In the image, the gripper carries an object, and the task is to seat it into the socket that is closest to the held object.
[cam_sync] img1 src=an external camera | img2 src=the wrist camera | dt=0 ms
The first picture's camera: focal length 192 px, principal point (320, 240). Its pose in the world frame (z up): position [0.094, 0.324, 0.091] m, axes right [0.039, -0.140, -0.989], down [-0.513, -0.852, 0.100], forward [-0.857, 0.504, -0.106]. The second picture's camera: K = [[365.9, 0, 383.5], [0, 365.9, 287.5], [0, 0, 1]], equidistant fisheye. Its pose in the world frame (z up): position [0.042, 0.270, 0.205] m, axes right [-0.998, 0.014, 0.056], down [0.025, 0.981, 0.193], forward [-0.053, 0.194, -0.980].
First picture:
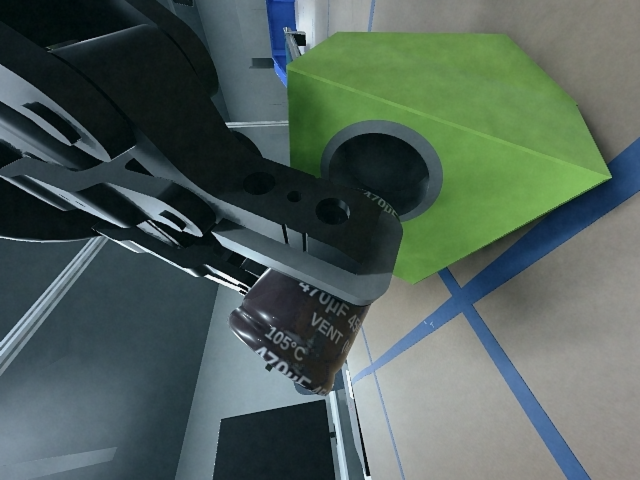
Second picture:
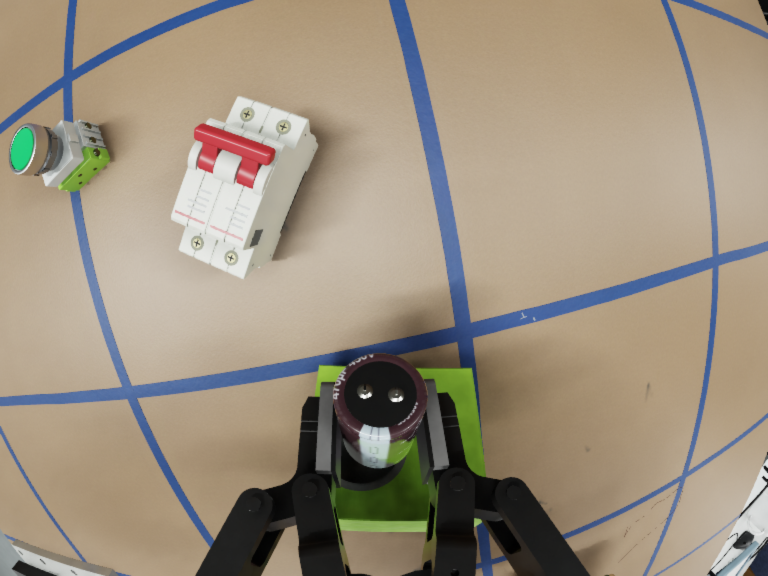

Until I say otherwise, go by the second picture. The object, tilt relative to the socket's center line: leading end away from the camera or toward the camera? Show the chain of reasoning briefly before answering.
If it were straight, the object would be seen about 23° from end-on
It's seen about 16° from end-on
Its tail end leans 23 - 16 = 7° toward the camera, so its leading end points away from the camera
Answer: away
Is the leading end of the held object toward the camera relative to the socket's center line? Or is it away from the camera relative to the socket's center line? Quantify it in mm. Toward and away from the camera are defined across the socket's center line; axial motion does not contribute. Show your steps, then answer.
The second picture: leading end at (378, 435), socket at (361, 447)
The first picture: leading end at (361, 220), socket at (373, 183)
Let g be the gap along the axis, d the offset away from the second picture's camera, and s the offset to the right in the second picture
s ≈ 7.9 mm
In the second picture it looks 4.7 mm out along the axis: 0.35 g + 0.93 d - 0.06 s = 4.7
In the first picture it looks 13.6 mm out along the axis: 0.65 g - 0.05 d + 0.76 s = 13.6
Solving: g = 11.8 mm, d = 1.1 mm
Answer: 1.1 mm away
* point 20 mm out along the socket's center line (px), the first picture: (355, 223)
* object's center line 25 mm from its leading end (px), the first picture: (326, 275)
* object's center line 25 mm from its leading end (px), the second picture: (379, 418)
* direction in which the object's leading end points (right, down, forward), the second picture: [-0.03, 0.63, 0.78]
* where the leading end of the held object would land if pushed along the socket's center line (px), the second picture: (377, 445)
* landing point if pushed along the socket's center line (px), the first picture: (370, 199)
